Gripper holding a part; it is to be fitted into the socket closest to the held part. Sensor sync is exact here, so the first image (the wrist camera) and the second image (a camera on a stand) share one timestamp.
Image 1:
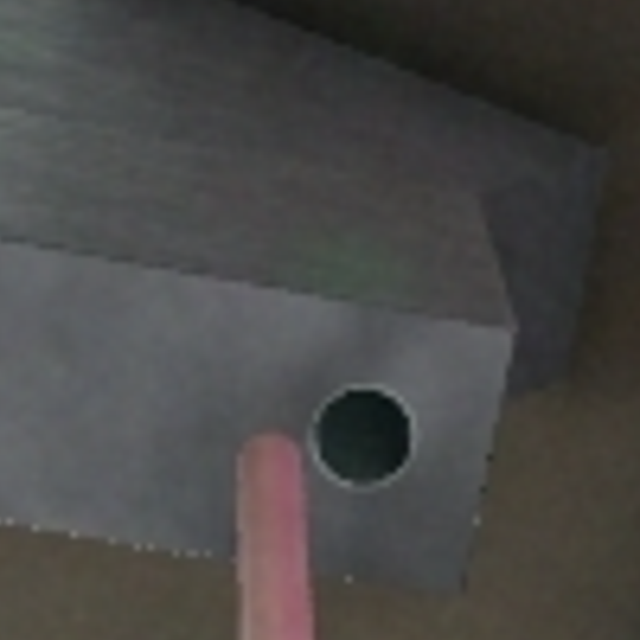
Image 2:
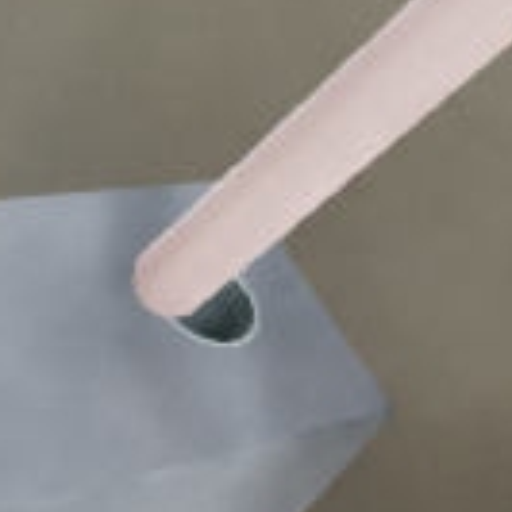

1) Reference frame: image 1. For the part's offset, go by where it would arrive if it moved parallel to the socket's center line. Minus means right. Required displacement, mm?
-8.1 mm
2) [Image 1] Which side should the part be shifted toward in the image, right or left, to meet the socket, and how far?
Right, 8.1 mm
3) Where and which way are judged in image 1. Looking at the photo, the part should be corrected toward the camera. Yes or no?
No
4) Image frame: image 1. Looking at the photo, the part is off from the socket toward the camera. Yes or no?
Yes
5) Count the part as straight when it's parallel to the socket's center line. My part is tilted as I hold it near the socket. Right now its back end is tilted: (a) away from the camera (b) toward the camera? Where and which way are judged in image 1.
a
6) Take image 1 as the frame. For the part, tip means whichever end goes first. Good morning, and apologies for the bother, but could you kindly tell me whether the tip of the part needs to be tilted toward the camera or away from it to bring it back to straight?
Away
